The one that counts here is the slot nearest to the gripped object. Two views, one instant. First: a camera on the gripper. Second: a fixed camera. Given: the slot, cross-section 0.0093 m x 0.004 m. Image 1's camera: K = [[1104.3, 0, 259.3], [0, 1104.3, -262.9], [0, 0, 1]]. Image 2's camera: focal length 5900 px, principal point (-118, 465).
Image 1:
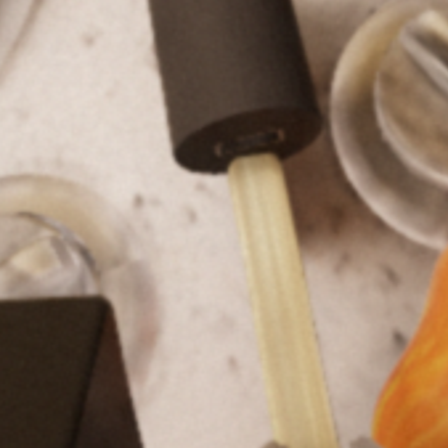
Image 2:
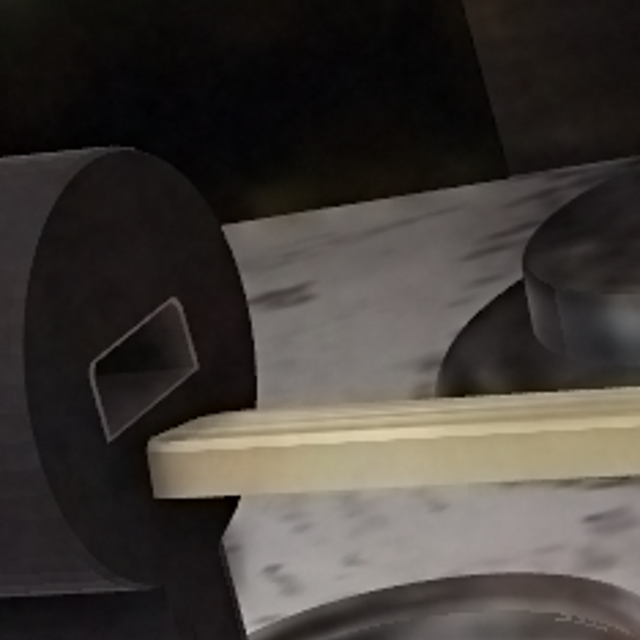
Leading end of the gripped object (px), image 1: (252, 159)
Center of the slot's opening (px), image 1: (249, 142)
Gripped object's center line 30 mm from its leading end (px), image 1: (295, 377)
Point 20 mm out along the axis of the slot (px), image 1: (279, 282)
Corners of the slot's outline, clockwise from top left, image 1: (217, 144), (278, 129), (280, 140), (220, 154)
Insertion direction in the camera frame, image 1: [-0.21, -0.73, 0.65]
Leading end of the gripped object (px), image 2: (179, 454)
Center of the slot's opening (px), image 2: (143, 367)
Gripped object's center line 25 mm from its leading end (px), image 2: (607, 431)
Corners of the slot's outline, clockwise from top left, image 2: (90, 366), (175, 297), (194, 367), (110, 437)
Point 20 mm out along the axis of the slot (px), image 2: (484, 340)
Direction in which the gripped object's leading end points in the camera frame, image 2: [-0.81, 0.05, 0.58]
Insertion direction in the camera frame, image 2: [-0.82, 0.06, 0.57]
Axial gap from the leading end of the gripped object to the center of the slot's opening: 0.7 mm
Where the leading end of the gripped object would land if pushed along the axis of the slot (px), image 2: (168, 455)
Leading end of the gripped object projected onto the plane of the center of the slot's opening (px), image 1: (251, 154)
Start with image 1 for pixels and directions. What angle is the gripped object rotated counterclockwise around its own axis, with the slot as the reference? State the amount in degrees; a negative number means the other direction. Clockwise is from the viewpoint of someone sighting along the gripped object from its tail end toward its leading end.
-10
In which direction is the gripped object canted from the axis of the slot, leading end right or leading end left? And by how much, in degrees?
Right, 1 degree
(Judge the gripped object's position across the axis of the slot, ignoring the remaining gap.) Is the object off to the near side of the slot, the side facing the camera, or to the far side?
far
